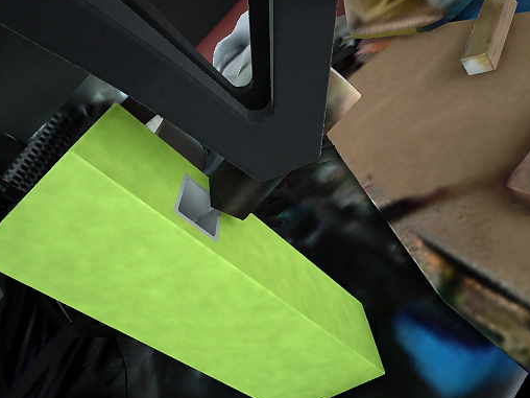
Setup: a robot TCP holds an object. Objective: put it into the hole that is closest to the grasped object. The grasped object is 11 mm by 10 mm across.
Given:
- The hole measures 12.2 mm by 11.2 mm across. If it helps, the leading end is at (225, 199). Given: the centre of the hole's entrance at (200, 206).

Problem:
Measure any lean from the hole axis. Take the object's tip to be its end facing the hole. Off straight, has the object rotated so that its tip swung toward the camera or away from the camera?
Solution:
Away from the camera
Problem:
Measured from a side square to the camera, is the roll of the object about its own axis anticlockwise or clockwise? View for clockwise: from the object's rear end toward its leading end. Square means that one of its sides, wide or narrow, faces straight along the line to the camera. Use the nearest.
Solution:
anticlockwise
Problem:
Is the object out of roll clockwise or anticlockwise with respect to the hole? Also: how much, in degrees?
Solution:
9° anticlockwise
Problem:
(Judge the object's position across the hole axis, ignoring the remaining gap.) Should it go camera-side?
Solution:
Yes.
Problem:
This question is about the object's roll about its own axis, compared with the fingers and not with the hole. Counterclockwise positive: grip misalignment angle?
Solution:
+8°
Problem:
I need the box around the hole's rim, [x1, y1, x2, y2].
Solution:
[177, 177, 219, 237]
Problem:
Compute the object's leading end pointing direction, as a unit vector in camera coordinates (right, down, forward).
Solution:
[-0.61, 0.71, 0.35]
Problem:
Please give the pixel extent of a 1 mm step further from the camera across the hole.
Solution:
2.3
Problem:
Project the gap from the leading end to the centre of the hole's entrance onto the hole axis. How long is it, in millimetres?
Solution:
3.5 mm
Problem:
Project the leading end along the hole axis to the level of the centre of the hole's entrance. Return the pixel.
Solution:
(215, 206)
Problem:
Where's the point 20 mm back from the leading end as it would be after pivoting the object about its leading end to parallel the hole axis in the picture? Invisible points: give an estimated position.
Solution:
(286, 152)
